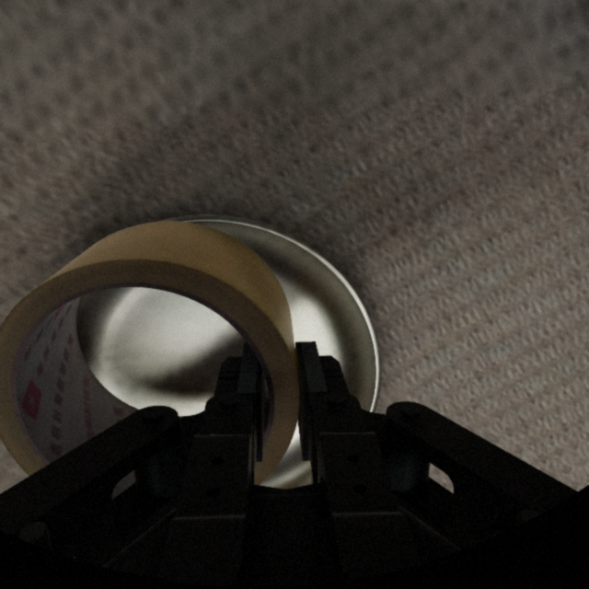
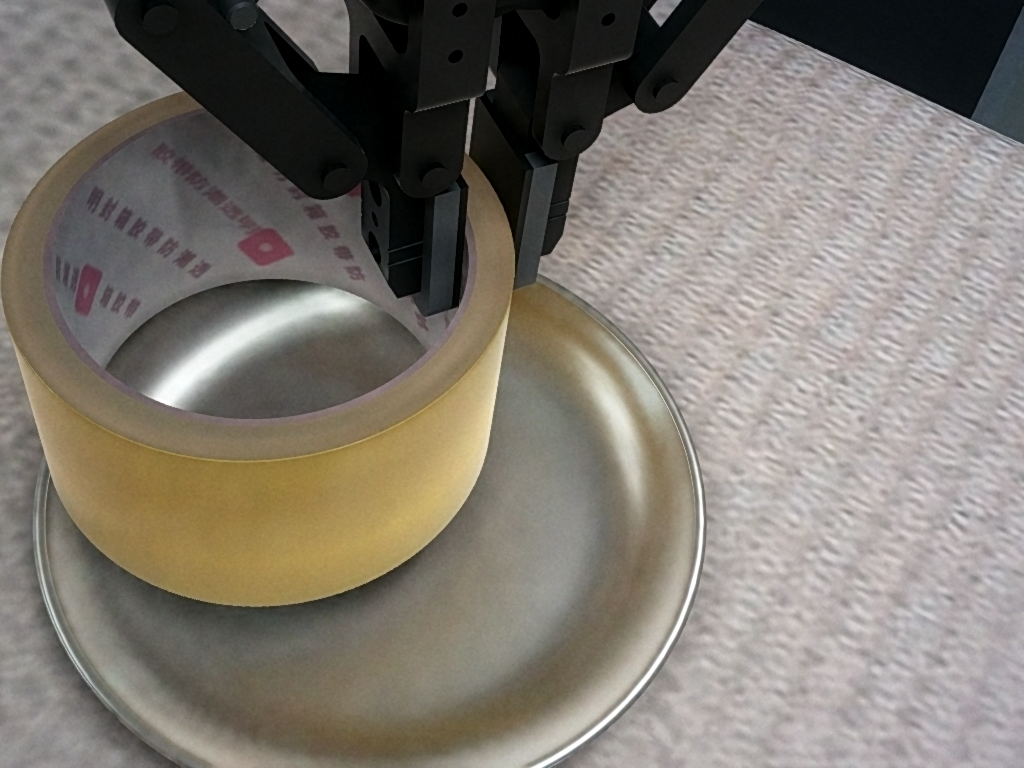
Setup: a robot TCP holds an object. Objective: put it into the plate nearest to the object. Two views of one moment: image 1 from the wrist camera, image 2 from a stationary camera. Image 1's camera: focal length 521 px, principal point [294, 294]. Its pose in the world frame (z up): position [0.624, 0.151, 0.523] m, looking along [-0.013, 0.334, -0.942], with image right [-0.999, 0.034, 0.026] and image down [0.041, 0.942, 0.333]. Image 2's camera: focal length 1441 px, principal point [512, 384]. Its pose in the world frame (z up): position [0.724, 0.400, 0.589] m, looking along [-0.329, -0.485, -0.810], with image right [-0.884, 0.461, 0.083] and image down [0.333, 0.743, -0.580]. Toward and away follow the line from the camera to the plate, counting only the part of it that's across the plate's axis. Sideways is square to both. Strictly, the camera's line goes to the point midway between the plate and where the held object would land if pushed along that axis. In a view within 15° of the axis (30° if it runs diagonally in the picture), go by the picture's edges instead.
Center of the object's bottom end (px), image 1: [174, 333]
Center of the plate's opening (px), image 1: [214, 381]
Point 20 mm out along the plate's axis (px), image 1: [208, 407]
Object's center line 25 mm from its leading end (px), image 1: [162, 362]
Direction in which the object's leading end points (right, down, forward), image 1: [-0.05, -0.33, 0.94]
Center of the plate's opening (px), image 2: [377, 484]
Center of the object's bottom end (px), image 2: [272, 412]
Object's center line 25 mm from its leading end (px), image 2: [268, 340]
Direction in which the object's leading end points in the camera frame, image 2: [-0.10, 0.59, 0.80]
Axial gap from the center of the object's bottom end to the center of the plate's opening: 3 mm
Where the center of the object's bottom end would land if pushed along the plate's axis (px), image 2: [273, 420]
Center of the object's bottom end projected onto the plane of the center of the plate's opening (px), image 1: [175, 330]
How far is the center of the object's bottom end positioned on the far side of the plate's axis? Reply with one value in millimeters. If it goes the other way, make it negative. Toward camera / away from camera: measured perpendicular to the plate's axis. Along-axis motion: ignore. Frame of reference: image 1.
-17
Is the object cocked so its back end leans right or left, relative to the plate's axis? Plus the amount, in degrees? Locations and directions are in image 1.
Right, 1 degree
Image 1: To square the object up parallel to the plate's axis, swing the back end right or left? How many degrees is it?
Left, 1 degree
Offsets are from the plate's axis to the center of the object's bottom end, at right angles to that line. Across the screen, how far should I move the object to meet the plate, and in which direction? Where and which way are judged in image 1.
22 mm to the right
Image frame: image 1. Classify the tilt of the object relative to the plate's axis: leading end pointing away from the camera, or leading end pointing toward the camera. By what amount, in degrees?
Away, 1 degree
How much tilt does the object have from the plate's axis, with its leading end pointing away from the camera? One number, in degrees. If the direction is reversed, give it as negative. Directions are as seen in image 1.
1
